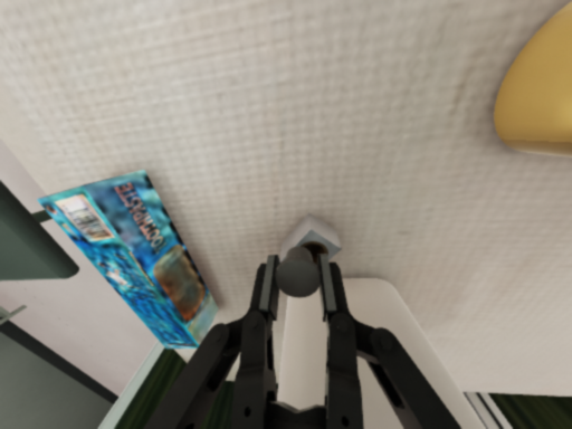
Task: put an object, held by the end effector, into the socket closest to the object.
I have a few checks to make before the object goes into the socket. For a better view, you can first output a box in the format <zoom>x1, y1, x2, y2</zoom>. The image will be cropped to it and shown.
<zoom>240, 170, 360, 290</zoom>
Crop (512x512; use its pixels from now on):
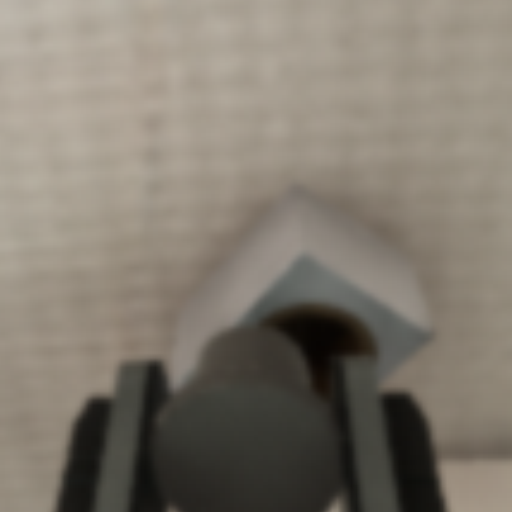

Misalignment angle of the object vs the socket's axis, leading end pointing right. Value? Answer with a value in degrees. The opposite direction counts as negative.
0.9

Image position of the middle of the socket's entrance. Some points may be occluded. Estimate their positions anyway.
(310,356)

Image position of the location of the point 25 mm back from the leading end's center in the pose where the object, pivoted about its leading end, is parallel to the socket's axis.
(250,476)

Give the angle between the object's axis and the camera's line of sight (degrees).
32.9°

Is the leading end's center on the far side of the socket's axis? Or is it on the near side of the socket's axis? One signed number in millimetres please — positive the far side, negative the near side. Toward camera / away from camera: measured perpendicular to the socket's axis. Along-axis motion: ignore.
-10.6

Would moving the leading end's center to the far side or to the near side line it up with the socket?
Far side

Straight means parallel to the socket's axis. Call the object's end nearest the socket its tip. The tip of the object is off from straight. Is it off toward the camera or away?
away

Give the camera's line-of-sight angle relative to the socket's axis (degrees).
40.6°

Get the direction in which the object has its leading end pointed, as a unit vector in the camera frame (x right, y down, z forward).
[0.10, -0.32, 0.94]

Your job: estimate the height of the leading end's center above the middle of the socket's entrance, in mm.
15.8 mm

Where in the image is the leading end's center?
(251,370)

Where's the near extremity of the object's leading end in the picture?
(248,320)

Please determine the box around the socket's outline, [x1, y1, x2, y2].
[256, 314, 364, 396]

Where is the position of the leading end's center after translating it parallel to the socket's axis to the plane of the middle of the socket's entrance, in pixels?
(251,319)
